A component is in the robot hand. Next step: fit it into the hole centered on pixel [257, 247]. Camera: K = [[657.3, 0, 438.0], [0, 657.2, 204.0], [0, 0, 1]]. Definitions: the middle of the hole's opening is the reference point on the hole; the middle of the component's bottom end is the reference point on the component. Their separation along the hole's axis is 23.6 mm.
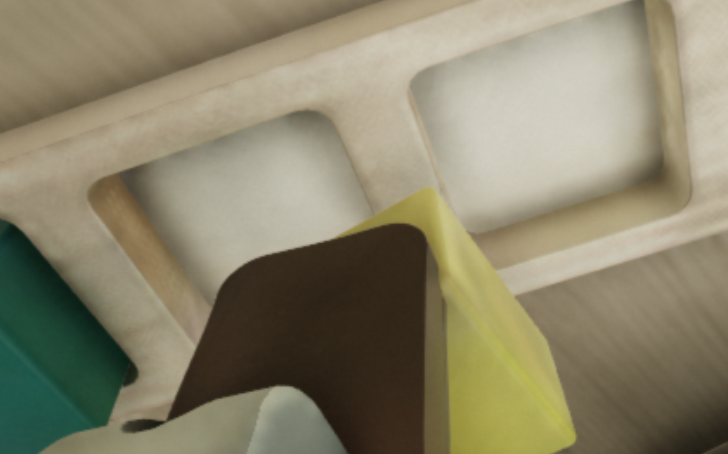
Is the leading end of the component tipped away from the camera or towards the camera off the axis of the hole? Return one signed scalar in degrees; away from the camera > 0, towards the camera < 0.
-1
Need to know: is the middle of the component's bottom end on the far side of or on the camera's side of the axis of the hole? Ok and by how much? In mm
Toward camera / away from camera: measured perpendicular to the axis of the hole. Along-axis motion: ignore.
7 mm to the camera's side
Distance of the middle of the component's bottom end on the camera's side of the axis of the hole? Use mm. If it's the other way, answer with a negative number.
7
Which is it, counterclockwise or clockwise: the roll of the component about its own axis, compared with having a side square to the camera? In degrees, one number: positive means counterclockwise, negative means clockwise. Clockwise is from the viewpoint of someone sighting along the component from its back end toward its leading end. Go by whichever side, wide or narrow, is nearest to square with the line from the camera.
31
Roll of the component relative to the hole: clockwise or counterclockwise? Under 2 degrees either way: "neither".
counterclockwise
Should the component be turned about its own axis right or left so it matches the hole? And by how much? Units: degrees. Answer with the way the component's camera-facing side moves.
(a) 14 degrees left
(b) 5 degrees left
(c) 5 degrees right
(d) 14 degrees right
d
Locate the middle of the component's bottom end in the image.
[388, 322]
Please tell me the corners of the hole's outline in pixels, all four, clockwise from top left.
[73, 186], [323, 102], [411, 298], [206, 362]
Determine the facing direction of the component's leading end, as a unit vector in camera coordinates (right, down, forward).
[-0.09, -0.57, 0.82]
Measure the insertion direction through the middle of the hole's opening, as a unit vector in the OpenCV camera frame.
[-0.11, -0.55, 0.83]
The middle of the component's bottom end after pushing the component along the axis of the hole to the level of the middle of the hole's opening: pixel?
[381, 220]
